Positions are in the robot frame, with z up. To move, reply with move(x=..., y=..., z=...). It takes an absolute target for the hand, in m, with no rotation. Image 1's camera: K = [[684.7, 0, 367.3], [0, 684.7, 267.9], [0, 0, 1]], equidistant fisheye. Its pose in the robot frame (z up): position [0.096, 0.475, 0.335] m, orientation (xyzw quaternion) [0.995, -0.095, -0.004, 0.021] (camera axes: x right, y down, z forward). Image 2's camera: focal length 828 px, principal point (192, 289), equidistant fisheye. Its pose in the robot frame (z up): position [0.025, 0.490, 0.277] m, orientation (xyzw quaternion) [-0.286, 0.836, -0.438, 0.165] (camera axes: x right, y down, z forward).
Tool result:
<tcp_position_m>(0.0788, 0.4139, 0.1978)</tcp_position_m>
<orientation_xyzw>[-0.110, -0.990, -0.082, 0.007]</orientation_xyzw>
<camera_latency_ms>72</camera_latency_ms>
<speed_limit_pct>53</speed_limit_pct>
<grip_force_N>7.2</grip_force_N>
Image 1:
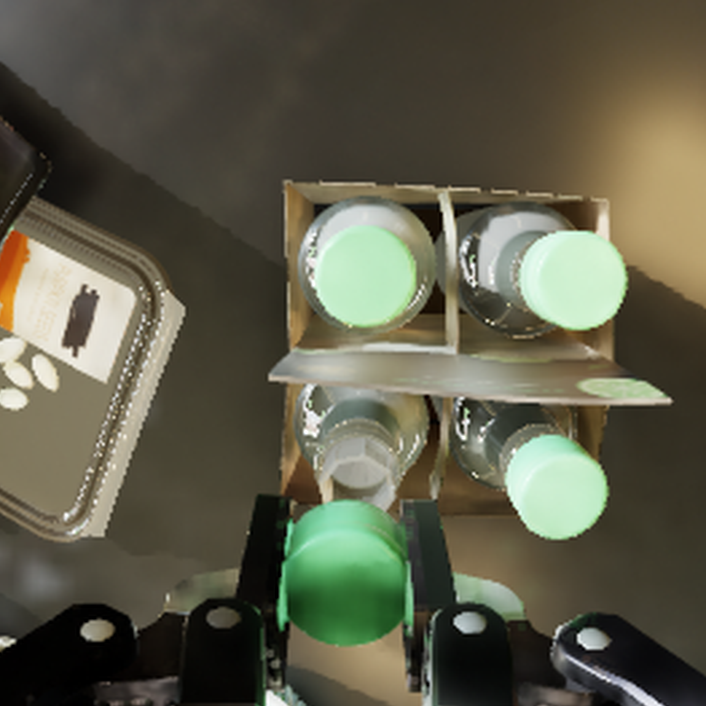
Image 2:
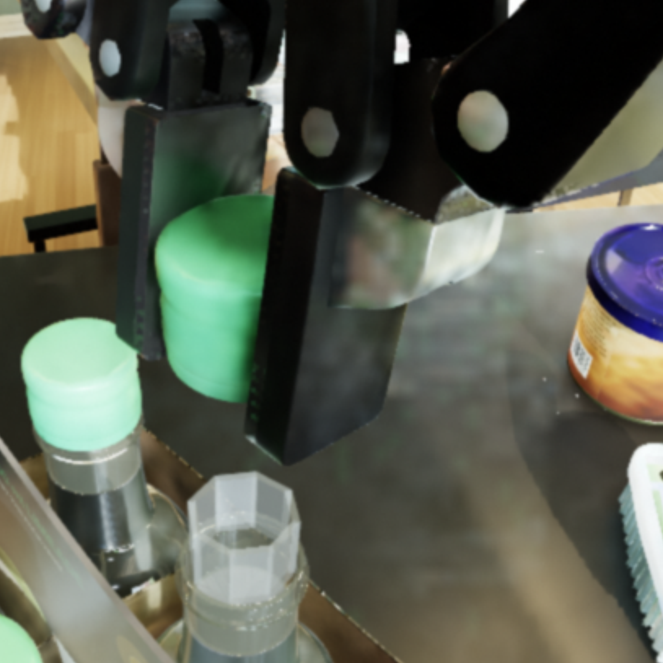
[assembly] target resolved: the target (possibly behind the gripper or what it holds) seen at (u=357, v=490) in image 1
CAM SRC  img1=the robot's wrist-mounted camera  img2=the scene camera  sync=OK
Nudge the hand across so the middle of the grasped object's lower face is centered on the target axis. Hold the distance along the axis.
move(x=0.0803, y=0.4135, z=0.1978)
